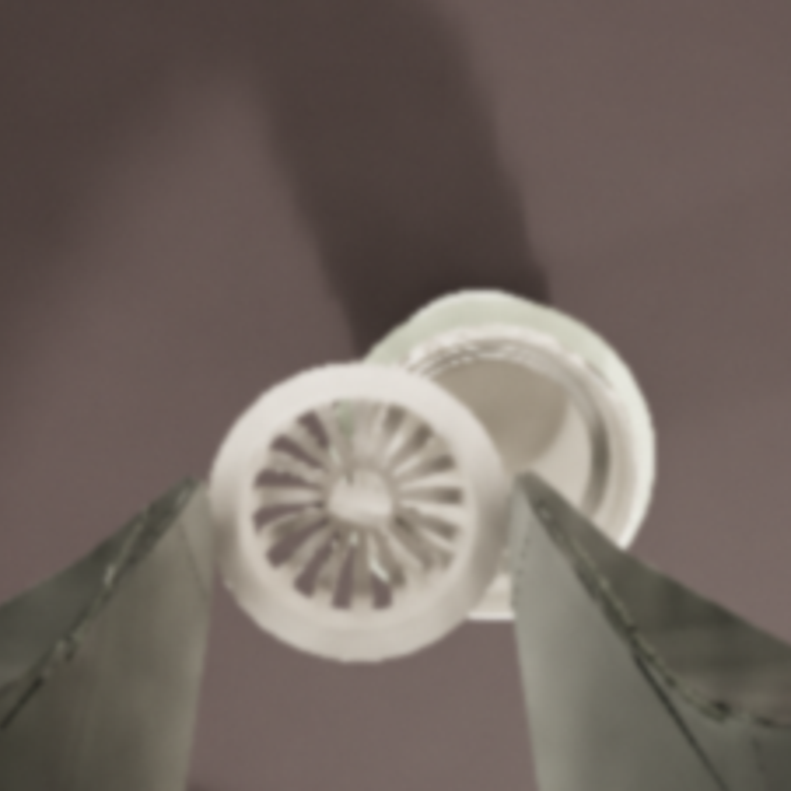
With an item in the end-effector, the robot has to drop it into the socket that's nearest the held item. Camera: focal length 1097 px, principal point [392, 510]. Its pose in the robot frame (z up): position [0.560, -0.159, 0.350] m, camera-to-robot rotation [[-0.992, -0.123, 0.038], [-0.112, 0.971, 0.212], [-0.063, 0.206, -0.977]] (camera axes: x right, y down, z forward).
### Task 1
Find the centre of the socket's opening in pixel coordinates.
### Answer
[492, 479]

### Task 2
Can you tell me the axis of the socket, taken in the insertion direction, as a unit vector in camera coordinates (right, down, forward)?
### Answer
[0.06, -0.21, 0.98]

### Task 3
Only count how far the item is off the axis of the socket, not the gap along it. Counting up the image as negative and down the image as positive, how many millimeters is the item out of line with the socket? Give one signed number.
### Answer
-1.1 mm

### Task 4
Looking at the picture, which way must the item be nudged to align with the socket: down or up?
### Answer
Down

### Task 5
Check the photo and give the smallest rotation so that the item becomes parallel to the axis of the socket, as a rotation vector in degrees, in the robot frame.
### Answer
[-1, 3, 0]

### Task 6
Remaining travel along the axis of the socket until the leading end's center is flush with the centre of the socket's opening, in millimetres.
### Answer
Can't tell exactly from nearly end-on: roughly 11 to 30 mm. A look from the side would help.

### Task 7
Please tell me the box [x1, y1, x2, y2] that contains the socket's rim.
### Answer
[353, 339, 632, 612]

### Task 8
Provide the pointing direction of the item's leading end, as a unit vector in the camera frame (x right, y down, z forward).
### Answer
[0.01, -0.20, 0.98]

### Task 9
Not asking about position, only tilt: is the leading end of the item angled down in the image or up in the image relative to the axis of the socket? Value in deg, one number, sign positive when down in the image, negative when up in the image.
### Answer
0

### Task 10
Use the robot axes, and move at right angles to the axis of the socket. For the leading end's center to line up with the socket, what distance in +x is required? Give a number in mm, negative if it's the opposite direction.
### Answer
-20.6

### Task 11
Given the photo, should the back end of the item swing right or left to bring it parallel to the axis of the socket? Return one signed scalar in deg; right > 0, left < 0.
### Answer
-3

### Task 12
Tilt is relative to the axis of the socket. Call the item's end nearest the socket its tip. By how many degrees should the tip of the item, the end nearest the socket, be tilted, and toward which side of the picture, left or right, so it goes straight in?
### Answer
3° to the right

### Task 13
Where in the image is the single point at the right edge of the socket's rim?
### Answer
[634, 481]

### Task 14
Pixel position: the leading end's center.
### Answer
[362, 494]

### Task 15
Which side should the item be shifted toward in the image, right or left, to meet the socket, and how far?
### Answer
Right, 20.6 mm

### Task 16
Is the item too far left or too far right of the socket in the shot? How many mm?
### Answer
Left, 20.6 mm
